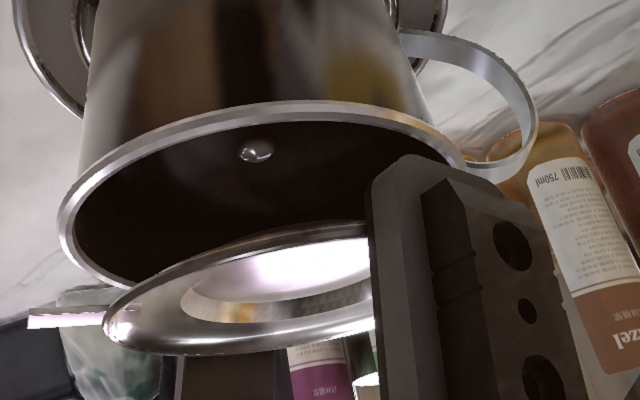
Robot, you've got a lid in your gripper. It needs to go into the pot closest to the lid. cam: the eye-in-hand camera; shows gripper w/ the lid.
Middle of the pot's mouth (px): [274, 234]
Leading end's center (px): [297, 261]
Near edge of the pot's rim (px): [253, 126]
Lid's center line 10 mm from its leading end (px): [306, 310]
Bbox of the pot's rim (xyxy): [73, 122, 455, 299]
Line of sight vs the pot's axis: 65°
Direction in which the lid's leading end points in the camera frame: [-0.19, -0.89, 0.41]
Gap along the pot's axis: 3.5 mm
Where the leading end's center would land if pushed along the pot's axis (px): [294, 245]
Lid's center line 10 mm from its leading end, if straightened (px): [305, 309]

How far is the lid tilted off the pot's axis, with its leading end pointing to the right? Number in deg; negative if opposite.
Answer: -1

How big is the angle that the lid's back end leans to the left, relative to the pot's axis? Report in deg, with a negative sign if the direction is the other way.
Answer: -1

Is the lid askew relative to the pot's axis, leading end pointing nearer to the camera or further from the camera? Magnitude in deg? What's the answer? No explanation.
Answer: 3° nearer

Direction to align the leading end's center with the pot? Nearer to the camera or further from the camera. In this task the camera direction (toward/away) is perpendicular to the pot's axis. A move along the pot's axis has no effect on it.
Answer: Nearer

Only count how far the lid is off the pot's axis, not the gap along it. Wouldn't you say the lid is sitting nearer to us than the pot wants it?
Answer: No

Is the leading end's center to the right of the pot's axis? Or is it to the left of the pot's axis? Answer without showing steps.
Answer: Right

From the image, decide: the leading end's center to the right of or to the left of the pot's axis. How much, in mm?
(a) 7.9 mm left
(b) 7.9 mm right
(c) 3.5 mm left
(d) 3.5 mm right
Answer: d
